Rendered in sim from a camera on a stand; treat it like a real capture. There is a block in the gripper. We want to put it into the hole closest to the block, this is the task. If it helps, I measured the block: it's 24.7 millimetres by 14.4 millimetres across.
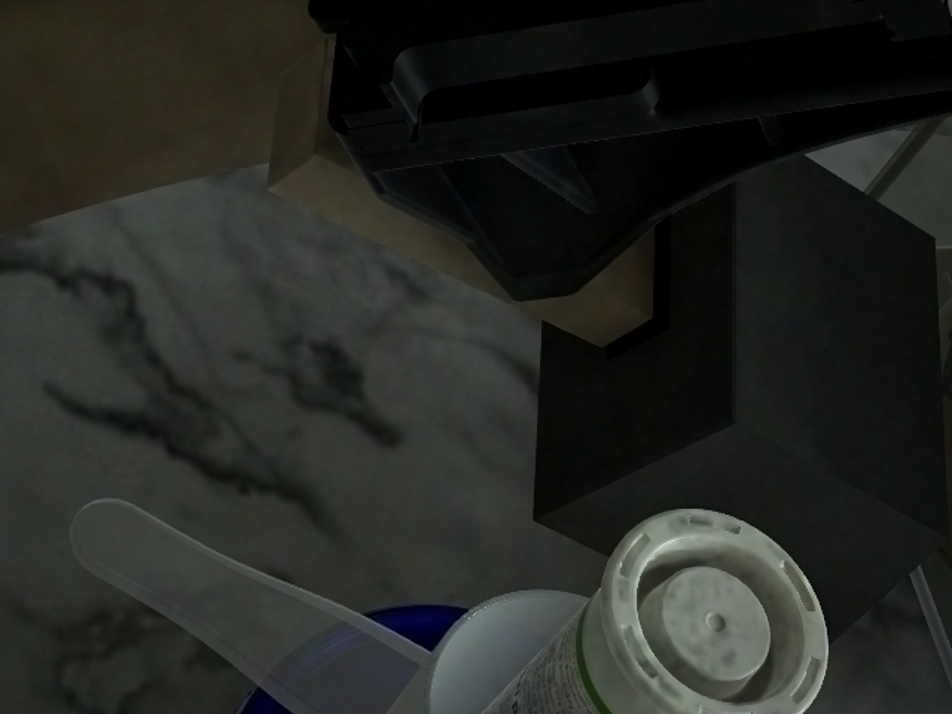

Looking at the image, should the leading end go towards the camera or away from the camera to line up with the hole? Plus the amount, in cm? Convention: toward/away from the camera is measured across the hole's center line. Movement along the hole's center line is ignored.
0.2 cm towards
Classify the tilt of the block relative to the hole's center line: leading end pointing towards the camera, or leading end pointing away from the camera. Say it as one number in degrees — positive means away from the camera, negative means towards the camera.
-2
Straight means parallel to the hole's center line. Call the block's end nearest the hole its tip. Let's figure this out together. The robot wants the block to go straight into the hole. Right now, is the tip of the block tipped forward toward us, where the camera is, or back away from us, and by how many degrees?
Forward toward us, 2 degrees.
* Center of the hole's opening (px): (638,284)
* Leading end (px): (629,277)
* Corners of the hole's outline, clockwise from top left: (609,242), (671,208), (669,328), (606,361)
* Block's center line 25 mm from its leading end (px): (524,225)
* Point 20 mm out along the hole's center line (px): (559,239)
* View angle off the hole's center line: 55°
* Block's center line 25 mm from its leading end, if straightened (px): (530,220)
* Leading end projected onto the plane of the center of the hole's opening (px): (635,280)
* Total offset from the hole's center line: 0.2 cm
